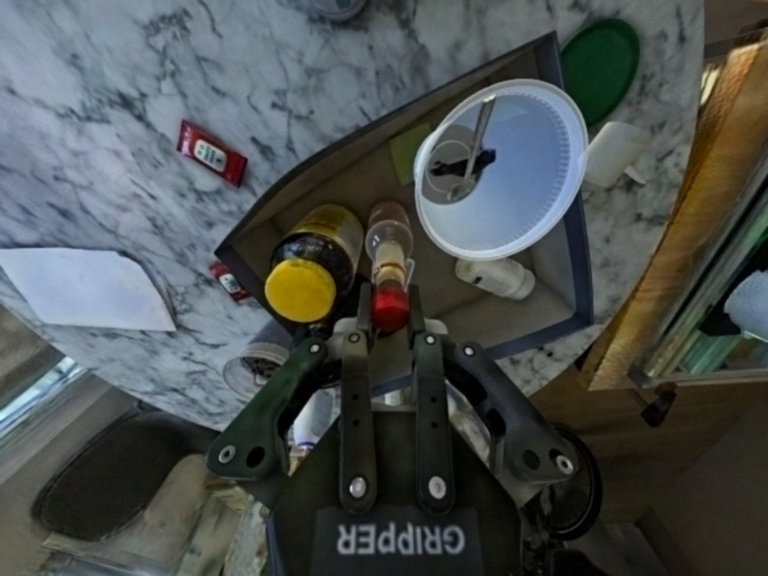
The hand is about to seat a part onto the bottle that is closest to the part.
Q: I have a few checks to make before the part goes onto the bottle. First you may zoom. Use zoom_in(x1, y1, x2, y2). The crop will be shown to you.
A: zoom_in(350, 250, 450, 350)
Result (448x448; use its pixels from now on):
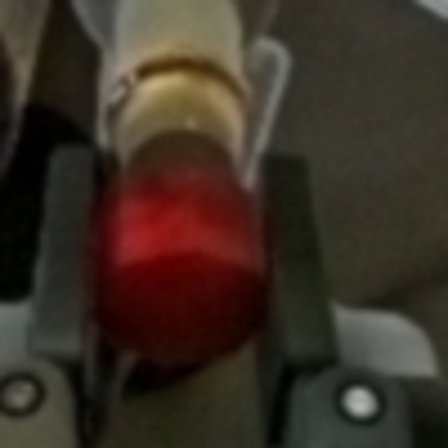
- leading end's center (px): [180, 229]
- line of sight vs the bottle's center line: 32°
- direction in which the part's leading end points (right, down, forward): [0.01, -0.71, 0.70]
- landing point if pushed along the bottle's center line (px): [178, 152]
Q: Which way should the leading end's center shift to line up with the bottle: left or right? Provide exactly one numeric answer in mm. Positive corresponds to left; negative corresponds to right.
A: 0
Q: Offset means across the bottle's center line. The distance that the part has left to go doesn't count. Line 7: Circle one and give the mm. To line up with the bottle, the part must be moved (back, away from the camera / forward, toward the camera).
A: Back, away from the camera, 5 mm
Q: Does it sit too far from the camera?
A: No.
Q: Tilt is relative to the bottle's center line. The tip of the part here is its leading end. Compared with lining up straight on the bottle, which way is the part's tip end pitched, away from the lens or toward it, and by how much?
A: Toward the lens, 13°
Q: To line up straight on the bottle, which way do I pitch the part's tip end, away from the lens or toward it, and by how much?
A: Away from the lens, 13°
